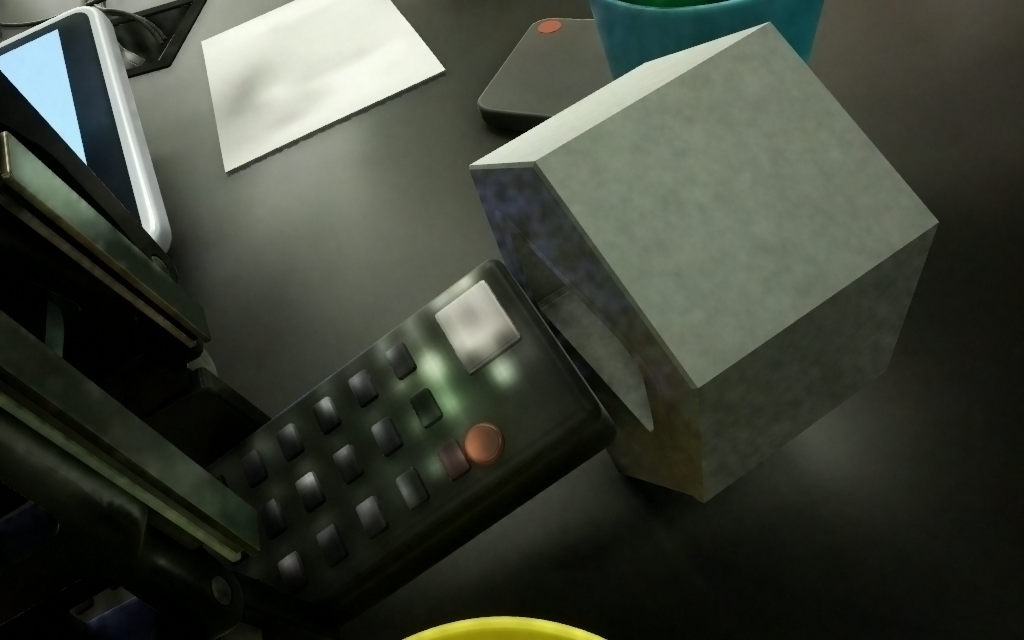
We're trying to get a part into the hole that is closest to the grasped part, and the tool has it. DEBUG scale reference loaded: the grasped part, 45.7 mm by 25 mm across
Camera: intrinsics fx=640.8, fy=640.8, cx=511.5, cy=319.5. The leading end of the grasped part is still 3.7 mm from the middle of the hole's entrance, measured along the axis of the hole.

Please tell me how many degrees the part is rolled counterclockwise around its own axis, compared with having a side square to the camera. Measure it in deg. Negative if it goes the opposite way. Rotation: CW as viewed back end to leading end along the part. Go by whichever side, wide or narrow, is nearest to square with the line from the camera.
24
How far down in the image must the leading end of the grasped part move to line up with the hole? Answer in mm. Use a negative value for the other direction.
-1
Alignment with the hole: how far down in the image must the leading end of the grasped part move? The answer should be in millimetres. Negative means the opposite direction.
-1
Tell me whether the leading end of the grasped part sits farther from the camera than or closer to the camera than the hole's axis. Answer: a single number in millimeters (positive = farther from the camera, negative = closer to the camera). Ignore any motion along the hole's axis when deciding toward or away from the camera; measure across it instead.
7
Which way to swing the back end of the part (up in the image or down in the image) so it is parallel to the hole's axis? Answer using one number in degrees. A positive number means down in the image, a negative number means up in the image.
-2
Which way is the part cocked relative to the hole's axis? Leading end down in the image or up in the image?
up
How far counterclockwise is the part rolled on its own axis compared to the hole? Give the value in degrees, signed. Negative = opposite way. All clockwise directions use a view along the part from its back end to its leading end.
-12
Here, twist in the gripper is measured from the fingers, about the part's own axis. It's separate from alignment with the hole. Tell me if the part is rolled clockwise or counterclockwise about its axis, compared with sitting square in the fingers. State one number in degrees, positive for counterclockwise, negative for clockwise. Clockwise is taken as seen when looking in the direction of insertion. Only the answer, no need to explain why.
-12
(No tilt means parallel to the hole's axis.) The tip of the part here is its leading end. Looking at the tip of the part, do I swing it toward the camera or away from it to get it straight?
Away
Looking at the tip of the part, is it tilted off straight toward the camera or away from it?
Toward
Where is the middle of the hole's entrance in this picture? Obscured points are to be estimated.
(577, 326)
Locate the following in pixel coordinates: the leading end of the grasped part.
(560, 342)
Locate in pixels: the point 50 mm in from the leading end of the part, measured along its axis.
(381, 469)
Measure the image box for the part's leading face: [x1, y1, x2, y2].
[499, 258, 621, 430]
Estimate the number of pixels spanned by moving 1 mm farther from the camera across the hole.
1.1
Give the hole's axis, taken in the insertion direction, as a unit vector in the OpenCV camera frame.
[0.83, -0.53, 0.15]
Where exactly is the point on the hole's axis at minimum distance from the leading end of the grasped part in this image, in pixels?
(563, 335)
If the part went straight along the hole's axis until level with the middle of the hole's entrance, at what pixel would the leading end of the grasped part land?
(573, 333)
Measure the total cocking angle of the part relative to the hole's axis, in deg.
14°
